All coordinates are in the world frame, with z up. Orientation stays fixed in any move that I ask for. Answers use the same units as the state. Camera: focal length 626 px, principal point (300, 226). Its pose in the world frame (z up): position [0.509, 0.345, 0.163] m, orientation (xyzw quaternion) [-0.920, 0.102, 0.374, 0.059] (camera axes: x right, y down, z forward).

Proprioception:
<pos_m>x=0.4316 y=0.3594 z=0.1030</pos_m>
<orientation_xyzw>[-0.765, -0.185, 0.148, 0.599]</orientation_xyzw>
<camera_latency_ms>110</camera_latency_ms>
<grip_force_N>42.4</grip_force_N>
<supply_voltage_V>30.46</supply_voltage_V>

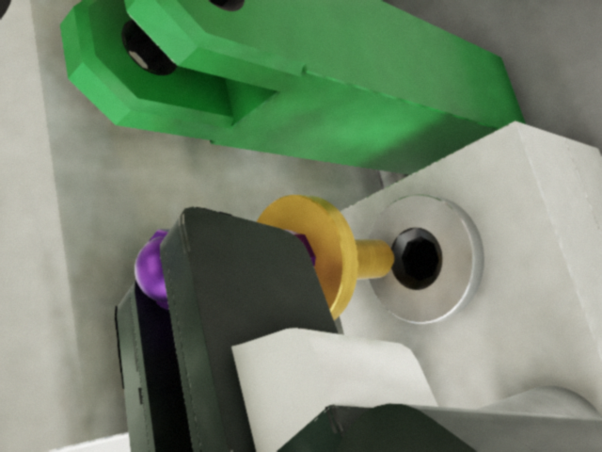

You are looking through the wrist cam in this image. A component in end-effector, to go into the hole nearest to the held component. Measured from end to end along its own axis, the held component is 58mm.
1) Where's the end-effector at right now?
x=0.4316 y=0.3594 z=0.1030
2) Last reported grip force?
42.4 N
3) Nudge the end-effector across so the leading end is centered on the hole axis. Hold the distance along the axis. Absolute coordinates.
x=0.4386 y=0.3579 z=0.1030
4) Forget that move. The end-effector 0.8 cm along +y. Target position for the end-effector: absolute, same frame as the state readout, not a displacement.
x=0.4316 y=0.3674 z=0.1030
